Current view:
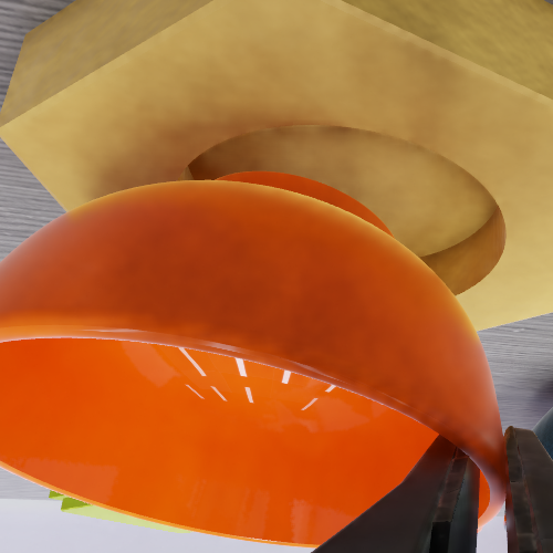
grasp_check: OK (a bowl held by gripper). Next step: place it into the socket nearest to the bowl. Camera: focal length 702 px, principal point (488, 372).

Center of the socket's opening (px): (346, 238)
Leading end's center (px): (298, 245)
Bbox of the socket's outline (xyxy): [173, 124, 506, 312]
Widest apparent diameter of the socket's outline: 335 px
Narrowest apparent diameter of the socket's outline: 183 px
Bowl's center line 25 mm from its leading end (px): (274, 332)
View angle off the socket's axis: 57°
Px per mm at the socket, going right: 4.1
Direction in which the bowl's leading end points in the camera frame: [0.09, -0.87, 0.48]
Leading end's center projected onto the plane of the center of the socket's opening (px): (300, 229)
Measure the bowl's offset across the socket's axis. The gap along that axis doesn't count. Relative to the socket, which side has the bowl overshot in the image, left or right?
Left
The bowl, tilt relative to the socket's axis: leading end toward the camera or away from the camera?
Away
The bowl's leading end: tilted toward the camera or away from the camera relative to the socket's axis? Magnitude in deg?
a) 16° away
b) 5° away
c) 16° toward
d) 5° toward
b
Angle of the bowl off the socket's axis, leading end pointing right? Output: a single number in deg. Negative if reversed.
7
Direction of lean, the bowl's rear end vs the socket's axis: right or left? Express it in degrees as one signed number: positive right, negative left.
-7
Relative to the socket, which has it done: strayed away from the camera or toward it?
toward
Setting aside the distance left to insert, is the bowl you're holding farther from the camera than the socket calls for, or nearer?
Nearer
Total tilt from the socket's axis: 9°
